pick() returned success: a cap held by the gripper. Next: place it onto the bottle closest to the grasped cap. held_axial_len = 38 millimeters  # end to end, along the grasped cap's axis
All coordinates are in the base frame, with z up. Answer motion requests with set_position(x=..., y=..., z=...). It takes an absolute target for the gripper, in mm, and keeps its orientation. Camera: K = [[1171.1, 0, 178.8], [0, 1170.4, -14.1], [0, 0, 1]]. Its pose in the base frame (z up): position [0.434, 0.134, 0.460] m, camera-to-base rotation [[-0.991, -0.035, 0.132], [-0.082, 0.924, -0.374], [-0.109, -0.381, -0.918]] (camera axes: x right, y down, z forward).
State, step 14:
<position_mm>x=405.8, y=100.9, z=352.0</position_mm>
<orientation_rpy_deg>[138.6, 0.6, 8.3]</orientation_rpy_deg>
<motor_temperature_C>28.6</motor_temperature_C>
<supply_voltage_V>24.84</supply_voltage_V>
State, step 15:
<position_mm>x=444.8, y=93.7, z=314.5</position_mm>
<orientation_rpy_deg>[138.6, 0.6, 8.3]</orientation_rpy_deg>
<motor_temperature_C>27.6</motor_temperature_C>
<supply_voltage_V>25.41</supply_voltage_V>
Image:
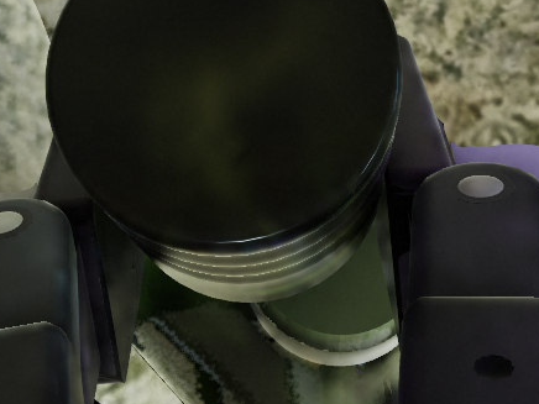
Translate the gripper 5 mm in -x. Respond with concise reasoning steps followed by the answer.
Now at x=444.8, y=93.7, z=314.5
Move by x=-5.0, y=0.0, z=0.0
x: 444.8 - 5.0 = 439.8
y: 93.7 + 0.0 = 93.7
z: 314.5 + 0.0 = 314.5
=> set_position(x=439.8, y=93.7, z=314.5)
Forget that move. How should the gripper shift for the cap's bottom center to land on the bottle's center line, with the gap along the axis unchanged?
set_position(x=433.9, y=92.9, z=314.5)
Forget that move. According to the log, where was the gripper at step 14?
x=405.8, y=100.9, z=352.0
